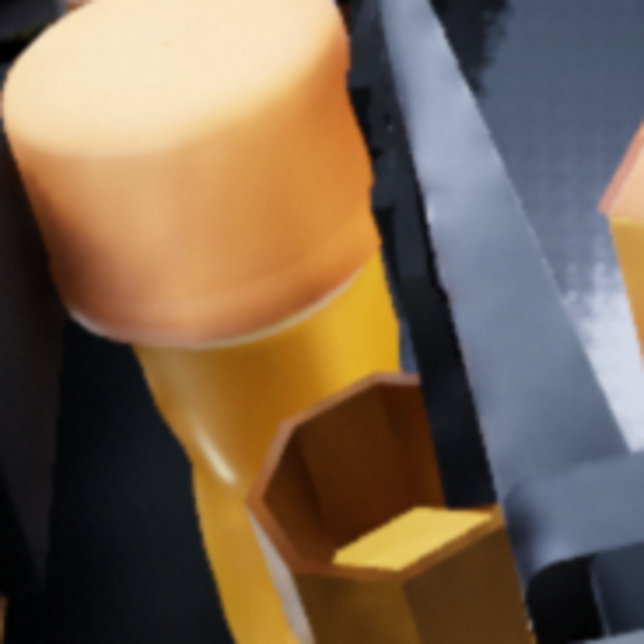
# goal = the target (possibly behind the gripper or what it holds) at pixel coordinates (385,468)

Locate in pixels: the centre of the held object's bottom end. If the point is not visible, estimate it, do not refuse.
(225, 229)
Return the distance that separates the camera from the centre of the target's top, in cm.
18.0 cm
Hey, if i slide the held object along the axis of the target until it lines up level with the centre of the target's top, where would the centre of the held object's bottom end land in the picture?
(287, 415)
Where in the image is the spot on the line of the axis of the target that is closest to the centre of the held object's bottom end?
(323, 273)
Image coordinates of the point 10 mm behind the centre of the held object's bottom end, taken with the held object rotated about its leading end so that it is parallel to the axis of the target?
(194, 135)
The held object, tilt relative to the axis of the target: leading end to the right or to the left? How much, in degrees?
0°
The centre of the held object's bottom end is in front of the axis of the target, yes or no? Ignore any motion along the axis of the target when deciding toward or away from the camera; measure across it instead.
no
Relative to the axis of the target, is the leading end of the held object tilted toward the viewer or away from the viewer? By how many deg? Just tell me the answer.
1° toward
